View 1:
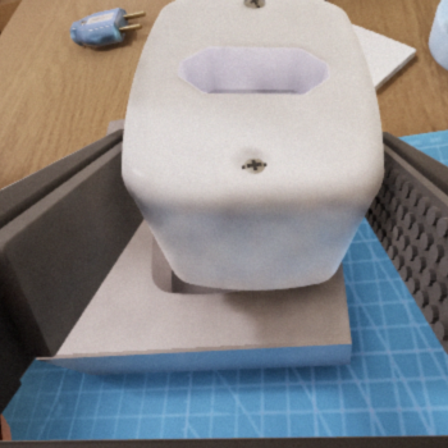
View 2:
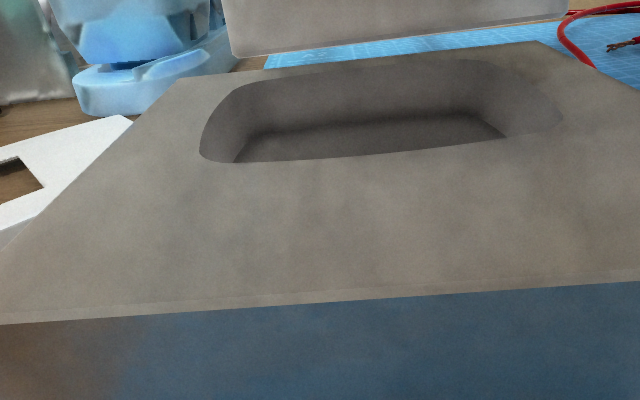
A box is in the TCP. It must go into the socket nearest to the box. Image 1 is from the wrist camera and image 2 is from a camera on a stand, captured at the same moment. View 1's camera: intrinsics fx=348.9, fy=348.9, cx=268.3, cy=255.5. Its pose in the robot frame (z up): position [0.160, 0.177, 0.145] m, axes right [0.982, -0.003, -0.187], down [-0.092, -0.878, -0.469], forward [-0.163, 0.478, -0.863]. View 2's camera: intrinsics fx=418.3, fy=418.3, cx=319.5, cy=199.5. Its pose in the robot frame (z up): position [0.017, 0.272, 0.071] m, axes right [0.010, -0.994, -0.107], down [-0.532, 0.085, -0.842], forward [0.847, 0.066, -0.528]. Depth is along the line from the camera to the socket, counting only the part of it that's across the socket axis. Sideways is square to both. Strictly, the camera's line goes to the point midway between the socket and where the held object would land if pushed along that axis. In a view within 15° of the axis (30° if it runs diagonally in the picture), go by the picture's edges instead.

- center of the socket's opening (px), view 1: [227, 200]
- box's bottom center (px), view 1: [255, 192]
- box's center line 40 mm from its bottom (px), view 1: [254, 95]
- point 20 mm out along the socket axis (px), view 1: [210, 167]
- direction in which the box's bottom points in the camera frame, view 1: [-0.03, 0.49, 0.87]
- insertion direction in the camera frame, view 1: [0.19, 0.47, 0.86]
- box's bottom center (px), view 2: [384, 40]
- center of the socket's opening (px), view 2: [366, 100]
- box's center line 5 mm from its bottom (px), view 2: [383, 20]
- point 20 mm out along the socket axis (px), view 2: [362, 16]
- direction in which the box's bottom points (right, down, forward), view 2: [0.12, 0.94, 0.33]
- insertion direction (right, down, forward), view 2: [0.11, 0.84, 0.53]
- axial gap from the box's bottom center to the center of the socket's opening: 11.0 mm
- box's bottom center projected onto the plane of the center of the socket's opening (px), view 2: [385, 80]
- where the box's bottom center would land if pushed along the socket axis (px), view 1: [261, 209]
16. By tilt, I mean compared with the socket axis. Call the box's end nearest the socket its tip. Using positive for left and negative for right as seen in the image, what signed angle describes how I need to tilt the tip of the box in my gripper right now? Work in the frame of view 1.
-12°
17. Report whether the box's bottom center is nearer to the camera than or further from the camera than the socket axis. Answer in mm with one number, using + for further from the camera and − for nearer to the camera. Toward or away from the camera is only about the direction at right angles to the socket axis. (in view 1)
-11.2
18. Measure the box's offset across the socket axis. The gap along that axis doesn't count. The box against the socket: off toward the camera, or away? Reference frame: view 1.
toward the camera
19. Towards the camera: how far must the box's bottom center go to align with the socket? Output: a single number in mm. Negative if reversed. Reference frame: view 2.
15.2
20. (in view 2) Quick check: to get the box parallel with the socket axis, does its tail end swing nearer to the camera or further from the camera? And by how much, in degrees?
nearer, 12°
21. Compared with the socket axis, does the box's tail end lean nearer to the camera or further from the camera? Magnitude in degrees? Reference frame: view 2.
further, 12°
